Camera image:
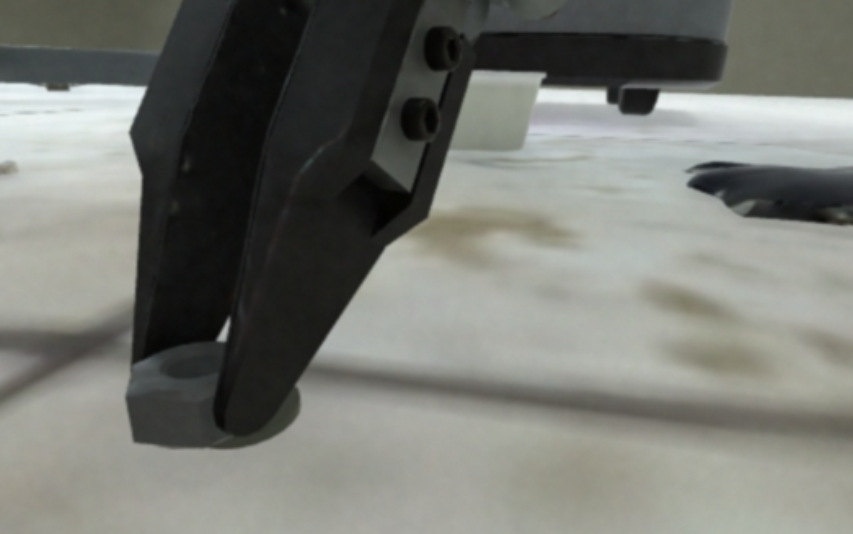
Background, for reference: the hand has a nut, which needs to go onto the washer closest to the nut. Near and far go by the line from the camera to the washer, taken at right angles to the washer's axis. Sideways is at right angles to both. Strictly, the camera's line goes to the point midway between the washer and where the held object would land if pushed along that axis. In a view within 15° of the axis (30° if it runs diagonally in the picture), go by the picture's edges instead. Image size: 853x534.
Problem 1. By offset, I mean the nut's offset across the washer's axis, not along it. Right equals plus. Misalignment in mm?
-5 mm

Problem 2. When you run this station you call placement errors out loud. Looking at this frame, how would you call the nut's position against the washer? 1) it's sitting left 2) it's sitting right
1

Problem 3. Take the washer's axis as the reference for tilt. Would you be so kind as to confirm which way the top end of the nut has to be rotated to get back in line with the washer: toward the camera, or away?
Toward

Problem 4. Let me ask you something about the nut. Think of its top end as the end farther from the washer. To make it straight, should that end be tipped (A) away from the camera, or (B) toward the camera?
B

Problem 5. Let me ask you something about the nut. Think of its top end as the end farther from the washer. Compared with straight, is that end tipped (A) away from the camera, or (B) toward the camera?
A

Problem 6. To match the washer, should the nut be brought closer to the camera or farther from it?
Farther

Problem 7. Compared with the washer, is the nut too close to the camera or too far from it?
Too close

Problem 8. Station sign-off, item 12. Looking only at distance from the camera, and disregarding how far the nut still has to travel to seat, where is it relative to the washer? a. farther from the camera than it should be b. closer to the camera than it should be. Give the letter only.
b

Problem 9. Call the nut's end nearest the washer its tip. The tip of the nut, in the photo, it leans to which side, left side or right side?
left
